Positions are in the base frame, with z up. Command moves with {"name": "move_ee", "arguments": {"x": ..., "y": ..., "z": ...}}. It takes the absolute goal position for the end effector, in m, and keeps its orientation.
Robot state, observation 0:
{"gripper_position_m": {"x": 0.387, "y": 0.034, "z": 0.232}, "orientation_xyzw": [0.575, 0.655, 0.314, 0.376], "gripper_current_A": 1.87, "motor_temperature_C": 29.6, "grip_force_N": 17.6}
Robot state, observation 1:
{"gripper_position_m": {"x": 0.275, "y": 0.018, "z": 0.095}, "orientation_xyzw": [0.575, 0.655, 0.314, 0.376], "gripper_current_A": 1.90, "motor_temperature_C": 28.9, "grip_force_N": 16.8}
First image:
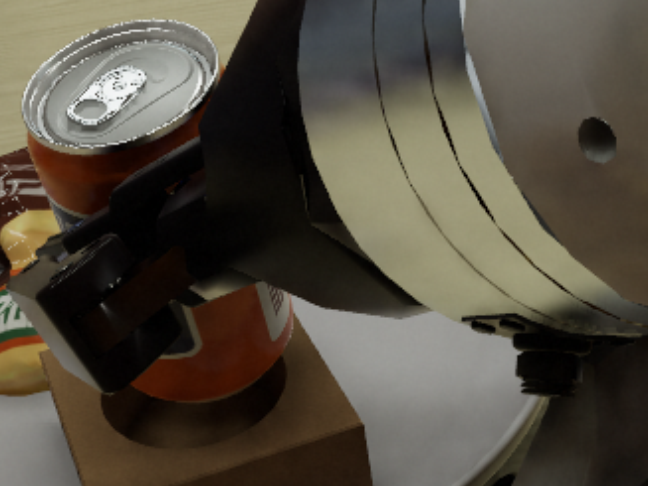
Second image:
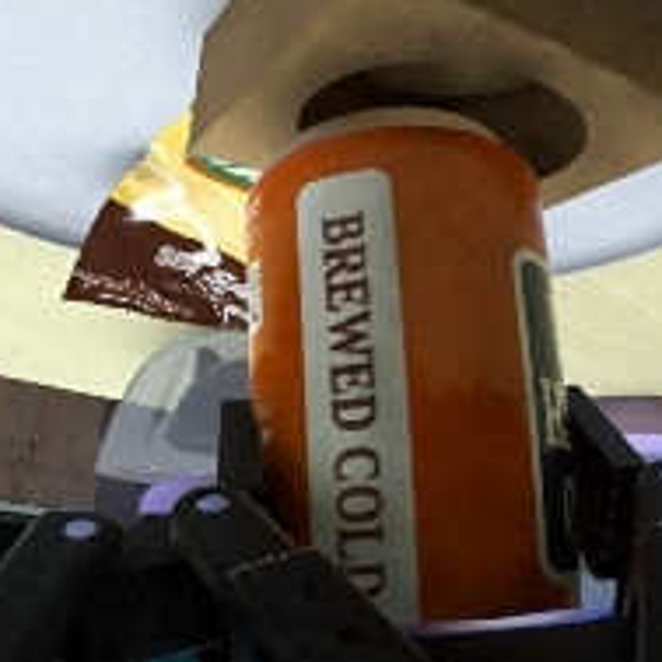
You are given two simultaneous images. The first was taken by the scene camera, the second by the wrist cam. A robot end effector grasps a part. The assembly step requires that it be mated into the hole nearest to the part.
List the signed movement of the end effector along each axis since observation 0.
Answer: {"x": -0.112, "y": -0.016, "z": -0.137}

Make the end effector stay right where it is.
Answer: {"name": "move_ee", "arguments": {"x": 0.275, "y": 0.018, "z": 0.095}}

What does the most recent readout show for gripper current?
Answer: 1.90 A
